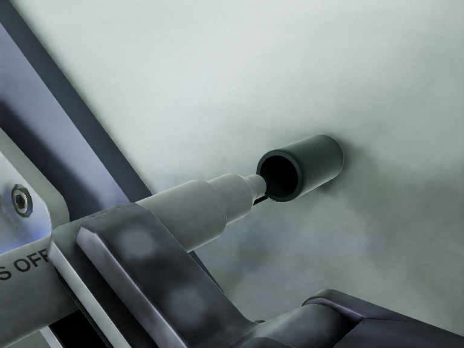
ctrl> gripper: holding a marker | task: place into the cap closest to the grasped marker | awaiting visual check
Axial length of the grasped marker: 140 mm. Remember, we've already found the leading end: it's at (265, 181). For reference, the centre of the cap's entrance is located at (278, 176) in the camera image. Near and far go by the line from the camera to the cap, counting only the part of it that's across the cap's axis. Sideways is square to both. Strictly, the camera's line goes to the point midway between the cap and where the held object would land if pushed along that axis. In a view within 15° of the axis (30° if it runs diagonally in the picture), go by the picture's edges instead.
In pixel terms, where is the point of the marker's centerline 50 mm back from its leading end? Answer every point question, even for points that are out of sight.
(149, 233)
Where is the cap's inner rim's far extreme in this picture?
(262, 183)
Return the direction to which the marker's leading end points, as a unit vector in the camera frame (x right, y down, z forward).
[0.63, -0.25, 0.74]
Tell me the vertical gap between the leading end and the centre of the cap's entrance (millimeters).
2.2 mm
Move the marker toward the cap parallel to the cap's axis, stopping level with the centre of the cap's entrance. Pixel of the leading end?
(268, 180)
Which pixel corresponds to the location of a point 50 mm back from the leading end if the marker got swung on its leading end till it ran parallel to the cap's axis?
(158, 229)
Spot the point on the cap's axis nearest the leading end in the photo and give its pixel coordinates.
(275, 178)
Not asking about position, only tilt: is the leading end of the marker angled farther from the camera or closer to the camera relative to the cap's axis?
Closer
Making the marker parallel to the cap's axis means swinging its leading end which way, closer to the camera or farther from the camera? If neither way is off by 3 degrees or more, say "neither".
Farther
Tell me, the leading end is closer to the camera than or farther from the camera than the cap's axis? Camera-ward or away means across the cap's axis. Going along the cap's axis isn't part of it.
Farther
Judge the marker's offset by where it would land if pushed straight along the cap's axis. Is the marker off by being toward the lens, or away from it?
Away from the lens, 4.1 mm.
